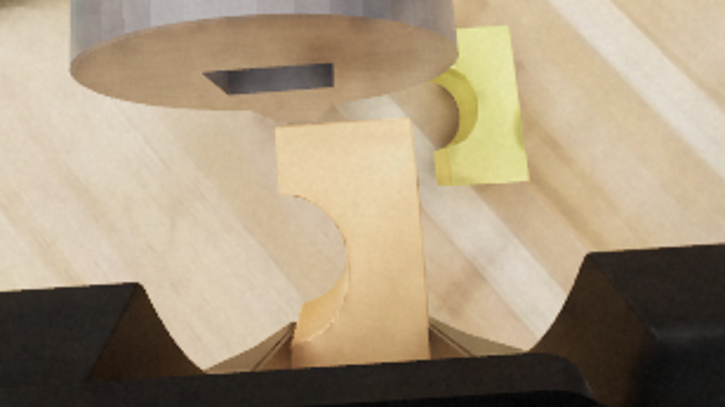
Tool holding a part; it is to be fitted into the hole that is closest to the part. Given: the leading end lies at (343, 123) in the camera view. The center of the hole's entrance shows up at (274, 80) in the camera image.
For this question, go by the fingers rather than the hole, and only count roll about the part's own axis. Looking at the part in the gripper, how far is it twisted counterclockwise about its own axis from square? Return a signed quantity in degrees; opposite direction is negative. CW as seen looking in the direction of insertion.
+0.4

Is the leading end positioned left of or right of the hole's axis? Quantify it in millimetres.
21.1 mm right

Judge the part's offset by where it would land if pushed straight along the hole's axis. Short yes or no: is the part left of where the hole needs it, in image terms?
No

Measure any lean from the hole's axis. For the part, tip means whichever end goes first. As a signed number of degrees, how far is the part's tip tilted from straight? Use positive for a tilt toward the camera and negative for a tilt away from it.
+4.6°

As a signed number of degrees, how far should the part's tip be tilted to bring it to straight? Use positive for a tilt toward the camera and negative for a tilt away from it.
-4.6°

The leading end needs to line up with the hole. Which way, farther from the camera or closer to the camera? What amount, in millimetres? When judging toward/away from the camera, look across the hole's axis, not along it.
Unclear from this view: probably between 6.0 mm farther and 20.0 mm farther. A closer look or another angle would help.

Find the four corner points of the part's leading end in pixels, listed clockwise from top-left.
(273, 126), (412, 116), (397, 122), (288, 130)

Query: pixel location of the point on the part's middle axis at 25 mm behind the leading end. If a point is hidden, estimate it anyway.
(349, 204)

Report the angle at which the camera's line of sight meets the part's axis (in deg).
87.5

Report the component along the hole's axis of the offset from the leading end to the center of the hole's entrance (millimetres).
17.1

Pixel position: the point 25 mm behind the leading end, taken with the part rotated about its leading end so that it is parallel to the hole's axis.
(349, 204)

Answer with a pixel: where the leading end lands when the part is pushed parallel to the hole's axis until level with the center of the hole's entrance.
(339, 70)

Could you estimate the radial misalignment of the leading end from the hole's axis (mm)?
22.7

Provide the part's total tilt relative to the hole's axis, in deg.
4.6
